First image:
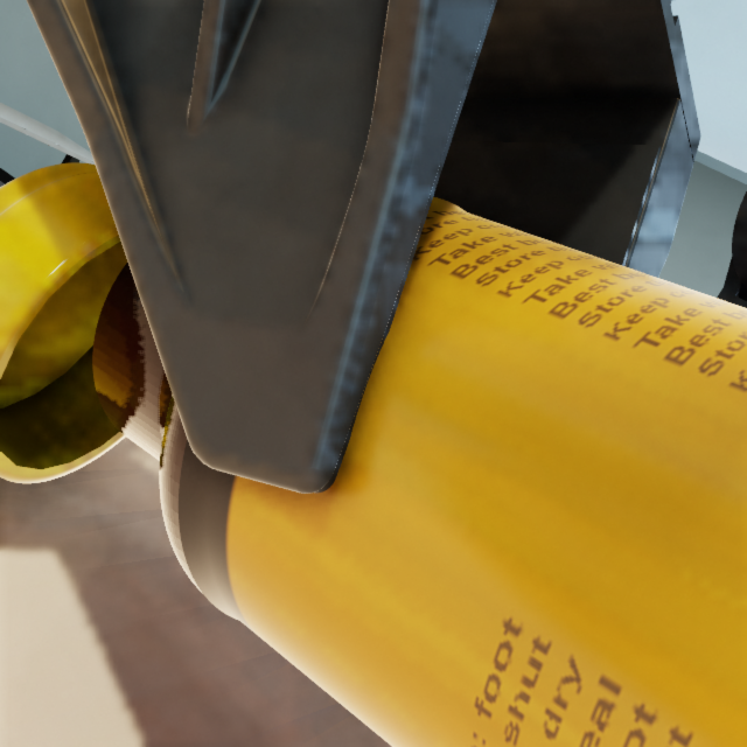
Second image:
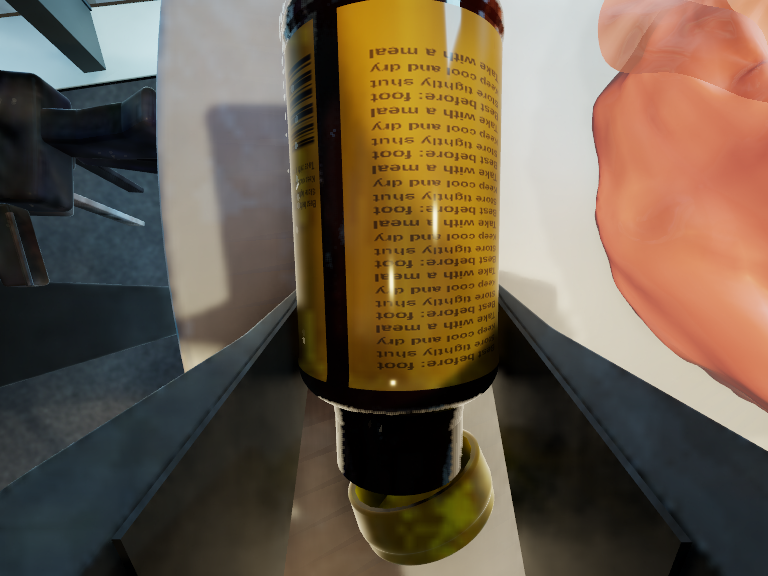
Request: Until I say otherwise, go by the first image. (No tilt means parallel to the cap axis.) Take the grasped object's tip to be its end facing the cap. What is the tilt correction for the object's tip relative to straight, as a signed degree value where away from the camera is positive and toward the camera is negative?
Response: -20°
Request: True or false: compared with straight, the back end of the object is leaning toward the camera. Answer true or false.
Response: true
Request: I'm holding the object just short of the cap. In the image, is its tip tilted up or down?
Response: Down
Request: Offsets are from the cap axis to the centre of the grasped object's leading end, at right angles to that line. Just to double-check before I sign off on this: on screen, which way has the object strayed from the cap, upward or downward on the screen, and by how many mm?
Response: Upward, 9 mm
